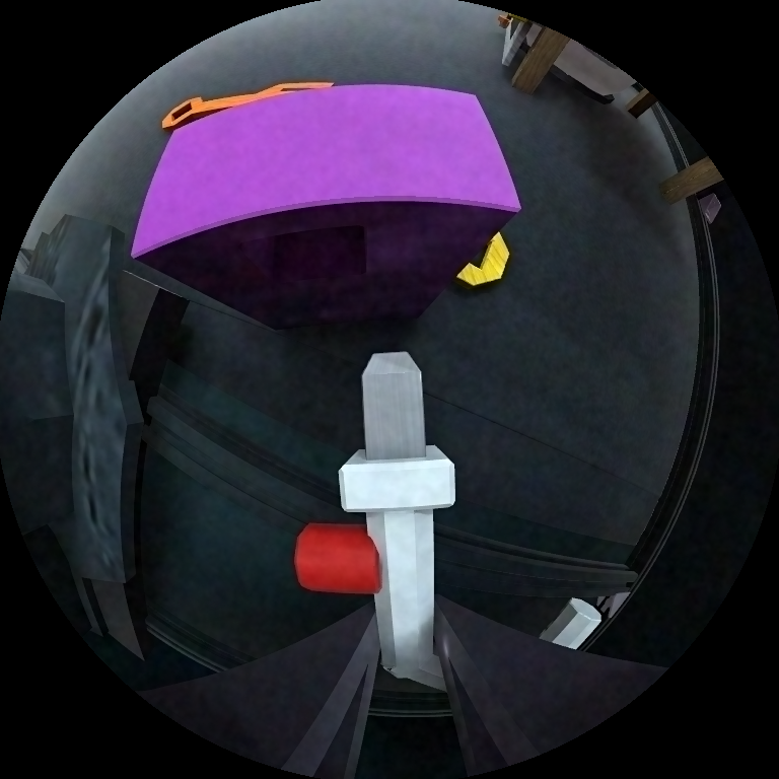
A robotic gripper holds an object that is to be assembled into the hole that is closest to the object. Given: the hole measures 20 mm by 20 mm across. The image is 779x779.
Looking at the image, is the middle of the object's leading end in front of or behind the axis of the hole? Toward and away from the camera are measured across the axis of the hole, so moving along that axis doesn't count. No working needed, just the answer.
Behind
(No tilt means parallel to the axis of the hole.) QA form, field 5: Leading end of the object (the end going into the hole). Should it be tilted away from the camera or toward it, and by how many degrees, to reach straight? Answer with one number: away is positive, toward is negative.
-7°
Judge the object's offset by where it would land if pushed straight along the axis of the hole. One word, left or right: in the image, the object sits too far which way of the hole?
right
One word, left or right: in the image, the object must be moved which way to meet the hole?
left
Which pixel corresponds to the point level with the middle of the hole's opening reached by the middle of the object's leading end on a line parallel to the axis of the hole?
x=383, y=264
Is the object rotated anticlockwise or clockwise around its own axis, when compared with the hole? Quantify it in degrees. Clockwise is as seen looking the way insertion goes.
Anticlockwise, 6°
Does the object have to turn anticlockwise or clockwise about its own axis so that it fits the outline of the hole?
Clockwise
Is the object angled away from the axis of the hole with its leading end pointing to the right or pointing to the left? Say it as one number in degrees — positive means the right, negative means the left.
+2
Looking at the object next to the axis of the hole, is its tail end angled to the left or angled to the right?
Left
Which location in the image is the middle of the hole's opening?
x=310, y=259
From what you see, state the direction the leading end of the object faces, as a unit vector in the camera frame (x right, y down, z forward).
[-0.06, -1.00, 0.07]
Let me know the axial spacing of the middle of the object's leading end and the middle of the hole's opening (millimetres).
18.0 mm
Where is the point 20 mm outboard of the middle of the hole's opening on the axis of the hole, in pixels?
x=314, y=371
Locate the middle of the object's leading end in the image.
x=390, y=355
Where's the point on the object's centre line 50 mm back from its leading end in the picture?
x=404, y=595
